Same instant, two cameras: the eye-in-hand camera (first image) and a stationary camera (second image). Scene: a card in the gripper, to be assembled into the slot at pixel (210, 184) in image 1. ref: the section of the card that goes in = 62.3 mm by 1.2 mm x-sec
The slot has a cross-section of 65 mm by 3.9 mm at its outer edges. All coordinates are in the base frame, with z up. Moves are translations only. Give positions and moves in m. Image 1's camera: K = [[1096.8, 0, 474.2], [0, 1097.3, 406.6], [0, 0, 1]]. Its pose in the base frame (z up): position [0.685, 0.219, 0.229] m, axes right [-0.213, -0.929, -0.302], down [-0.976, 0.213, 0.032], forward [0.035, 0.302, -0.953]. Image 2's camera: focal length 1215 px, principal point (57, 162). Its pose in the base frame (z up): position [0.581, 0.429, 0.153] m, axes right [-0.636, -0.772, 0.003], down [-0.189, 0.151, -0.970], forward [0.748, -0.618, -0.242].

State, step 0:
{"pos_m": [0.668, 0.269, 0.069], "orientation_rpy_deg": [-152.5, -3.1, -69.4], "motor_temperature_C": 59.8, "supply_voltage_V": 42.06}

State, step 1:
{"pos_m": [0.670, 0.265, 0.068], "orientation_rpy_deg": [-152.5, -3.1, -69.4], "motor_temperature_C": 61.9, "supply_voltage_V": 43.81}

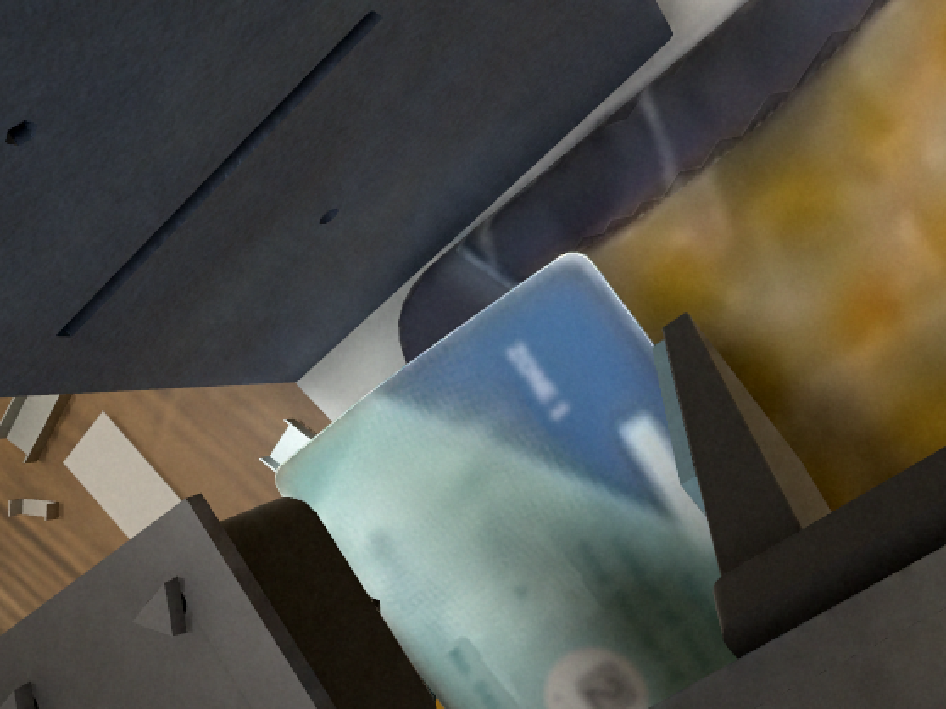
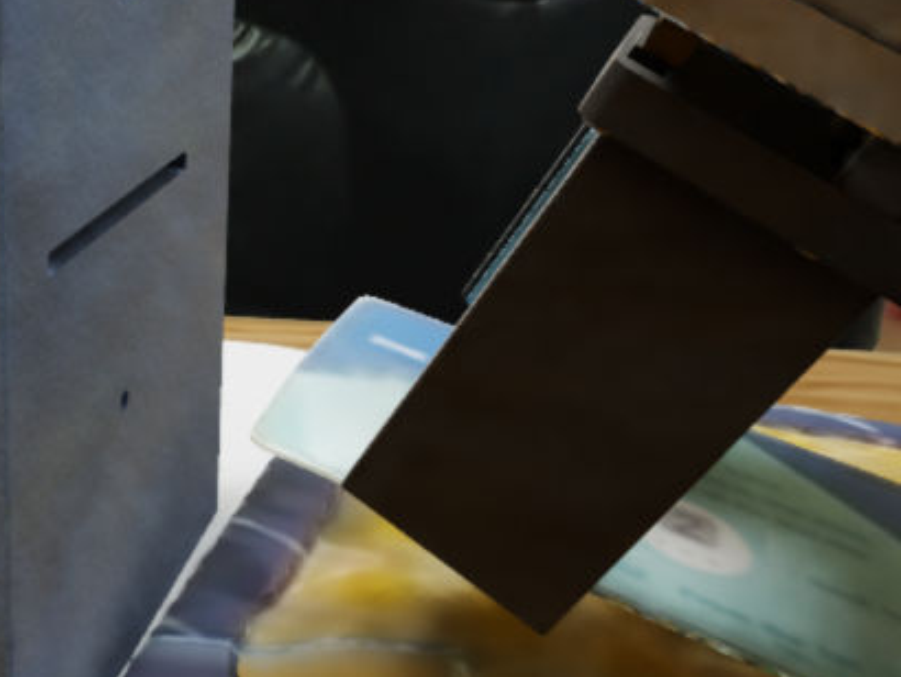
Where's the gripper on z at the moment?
0.068
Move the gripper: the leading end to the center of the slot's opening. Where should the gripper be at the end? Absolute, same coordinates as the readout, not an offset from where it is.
[0.698, 0.280, 0.090]
